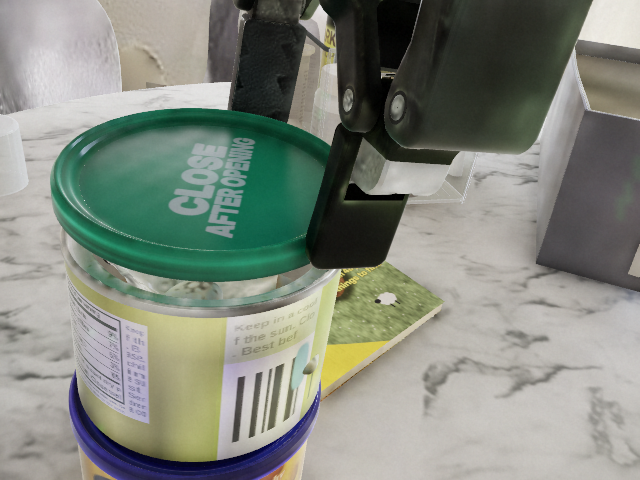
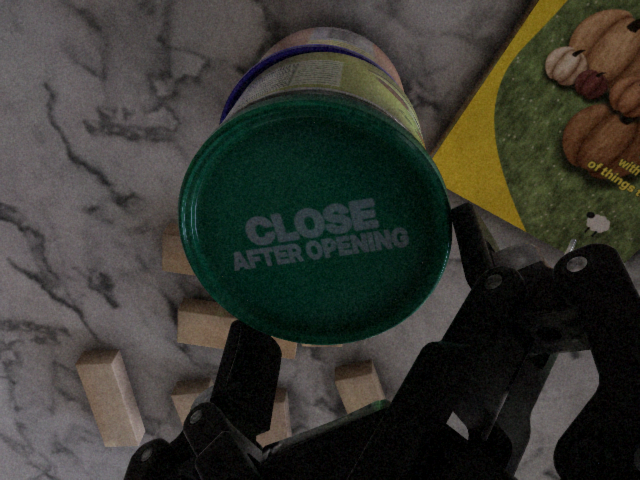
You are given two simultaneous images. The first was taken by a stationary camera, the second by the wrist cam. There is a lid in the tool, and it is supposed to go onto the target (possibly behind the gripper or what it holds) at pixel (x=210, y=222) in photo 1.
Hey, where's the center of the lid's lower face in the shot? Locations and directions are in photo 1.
(211, 189)
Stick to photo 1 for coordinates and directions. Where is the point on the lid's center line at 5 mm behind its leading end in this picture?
(212, 174)
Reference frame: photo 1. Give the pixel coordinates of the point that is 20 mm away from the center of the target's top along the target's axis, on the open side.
(212, 162)
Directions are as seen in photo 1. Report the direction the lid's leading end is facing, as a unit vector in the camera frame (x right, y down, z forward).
[-0.13, 0.82, 0.56]
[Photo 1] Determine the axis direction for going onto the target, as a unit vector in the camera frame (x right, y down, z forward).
[-0.12, 0.85, 0.51]
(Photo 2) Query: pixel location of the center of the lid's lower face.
(314, 227)
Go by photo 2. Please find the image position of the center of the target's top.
(312, 214)
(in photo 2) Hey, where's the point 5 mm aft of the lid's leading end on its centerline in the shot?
(312, 234)
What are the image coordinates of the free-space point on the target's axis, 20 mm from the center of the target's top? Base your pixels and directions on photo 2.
(308, 241)
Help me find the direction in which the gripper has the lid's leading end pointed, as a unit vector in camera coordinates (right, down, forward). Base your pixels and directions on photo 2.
[0.12, -0.49, 0.86]
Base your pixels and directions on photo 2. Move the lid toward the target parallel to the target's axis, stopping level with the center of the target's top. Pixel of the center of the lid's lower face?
(316, 213)
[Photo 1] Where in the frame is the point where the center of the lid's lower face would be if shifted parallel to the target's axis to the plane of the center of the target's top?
(211, 220)
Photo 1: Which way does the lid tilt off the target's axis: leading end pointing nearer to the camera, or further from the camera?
further
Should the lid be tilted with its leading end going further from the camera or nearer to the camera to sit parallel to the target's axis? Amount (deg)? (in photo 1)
nearer, 4°
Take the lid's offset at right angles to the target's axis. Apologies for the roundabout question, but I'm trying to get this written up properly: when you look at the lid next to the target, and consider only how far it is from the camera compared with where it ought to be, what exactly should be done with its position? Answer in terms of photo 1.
Move it closer to the camera
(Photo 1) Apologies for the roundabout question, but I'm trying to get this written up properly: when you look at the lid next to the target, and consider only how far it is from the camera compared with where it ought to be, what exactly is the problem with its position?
It's too far from the camera
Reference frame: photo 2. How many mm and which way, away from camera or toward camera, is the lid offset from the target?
0.6 mm toward the camera.
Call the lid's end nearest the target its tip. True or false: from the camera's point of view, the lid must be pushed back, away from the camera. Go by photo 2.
True
